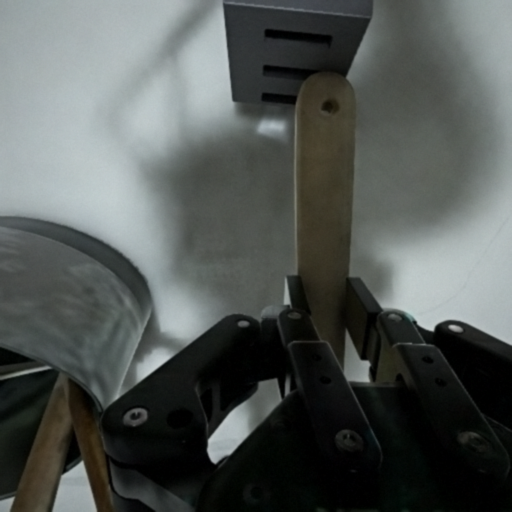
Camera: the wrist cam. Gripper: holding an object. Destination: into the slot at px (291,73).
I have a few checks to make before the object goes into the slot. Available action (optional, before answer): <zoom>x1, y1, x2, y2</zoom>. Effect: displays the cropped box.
<zoom>170, 10, 440, 280</zoom>
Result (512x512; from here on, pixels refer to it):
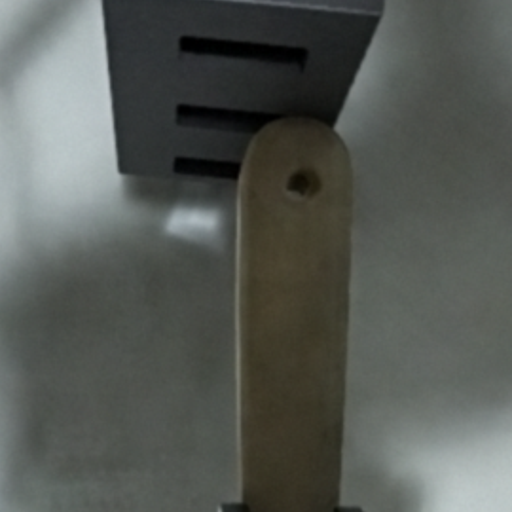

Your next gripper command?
Swing the object's back end 4° left and 4° closer to the camera, pivoting on its leading end. Move the object 1.71 cm left and 0.12 cm farther from the camera. Then guide it straight in.
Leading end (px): [296, 123]
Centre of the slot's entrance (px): [230, 120]
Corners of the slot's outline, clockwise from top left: [175, 103], [289, 115], [283, 136], [174, 125]
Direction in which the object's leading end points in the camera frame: [0.03, -1.00, 0.05]
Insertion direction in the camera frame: [0.10, -0.99, 0.12]
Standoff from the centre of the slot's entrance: 0.11 cm
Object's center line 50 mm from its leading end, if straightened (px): [281, 307]
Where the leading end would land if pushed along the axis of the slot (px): [296, 119]
